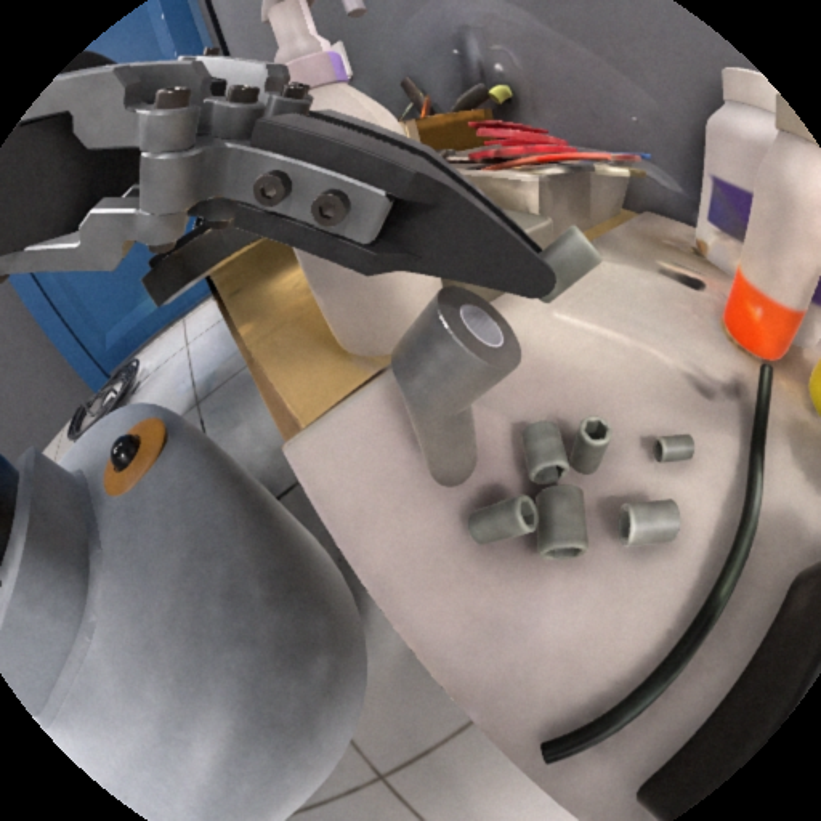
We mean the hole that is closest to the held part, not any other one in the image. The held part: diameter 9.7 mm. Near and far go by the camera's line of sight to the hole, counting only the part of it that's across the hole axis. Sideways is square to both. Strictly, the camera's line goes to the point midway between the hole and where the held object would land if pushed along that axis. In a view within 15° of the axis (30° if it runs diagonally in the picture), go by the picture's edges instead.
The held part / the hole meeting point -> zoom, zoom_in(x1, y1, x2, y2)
zoom_in(430, 170, 620, 360)
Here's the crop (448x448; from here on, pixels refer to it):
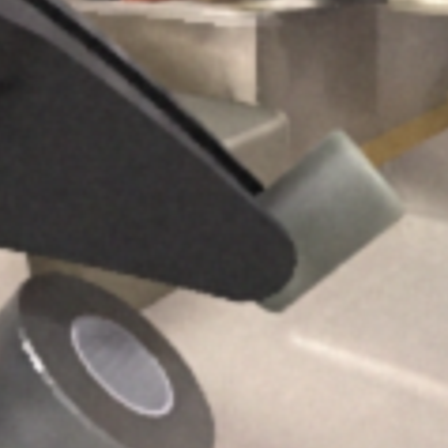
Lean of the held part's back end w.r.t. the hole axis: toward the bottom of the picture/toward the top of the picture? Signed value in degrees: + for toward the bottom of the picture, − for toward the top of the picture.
4
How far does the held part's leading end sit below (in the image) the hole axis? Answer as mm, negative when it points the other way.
2.1
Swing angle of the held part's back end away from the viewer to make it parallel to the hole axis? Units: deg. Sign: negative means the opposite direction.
-3
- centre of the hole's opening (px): (123, 363)
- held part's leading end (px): (243, 276)
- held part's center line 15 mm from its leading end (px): (361, 179)
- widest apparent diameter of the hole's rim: 120 px
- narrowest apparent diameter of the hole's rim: 52 px
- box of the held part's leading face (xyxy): [207, 237, 276, 318]
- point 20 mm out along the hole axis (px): (257, 229)
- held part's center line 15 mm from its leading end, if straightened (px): (353, 170)
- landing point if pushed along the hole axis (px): (141, 375)
